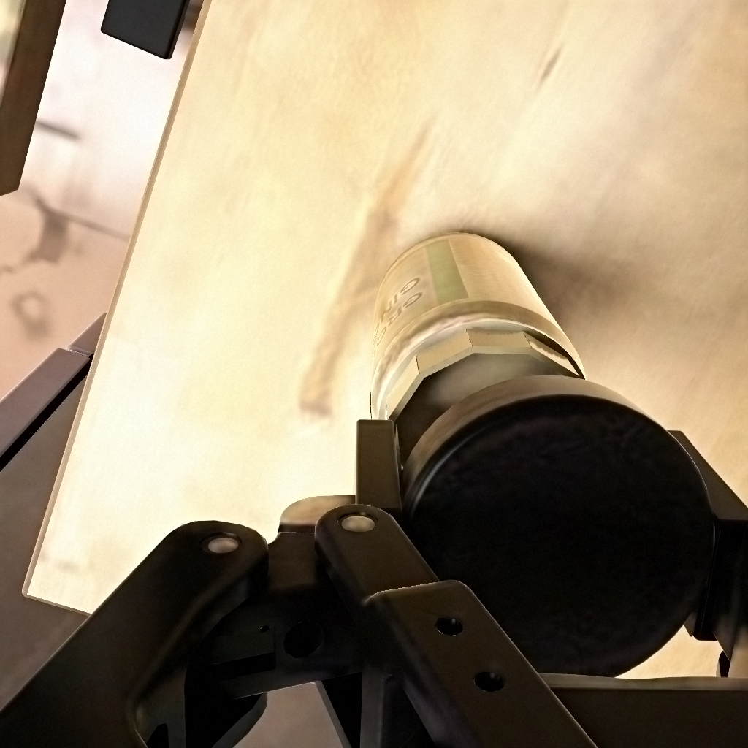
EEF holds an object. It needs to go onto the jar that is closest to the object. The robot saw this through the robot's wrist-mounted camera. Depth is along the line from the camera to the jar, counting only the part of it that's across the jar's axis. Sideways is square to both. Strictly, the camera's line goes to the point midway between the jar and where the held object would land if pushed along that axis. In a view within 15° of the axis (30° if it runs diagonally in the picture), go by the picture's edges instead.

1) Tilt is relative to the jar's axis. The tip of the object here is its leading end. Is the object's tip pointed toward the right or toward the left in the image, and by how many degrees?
Toward the left, 3.1°

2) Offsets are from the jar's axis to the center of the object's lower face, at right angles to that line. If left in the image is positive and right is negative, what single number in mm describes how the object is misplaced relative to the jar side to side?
-3.5 mm

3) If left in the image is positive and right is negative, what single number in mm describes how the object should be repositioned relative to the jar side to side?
+3.5 mm

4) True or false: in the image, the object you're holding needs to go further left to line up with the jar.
True

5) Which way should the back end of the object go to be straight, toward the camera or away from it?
Away from the camera, by 6.7°.

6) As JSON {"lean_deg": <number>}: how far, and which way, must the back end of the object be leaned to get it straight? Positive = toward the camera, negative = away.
{"lean_deg": -6.7}

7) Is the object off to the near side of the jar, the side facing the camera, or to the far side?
far
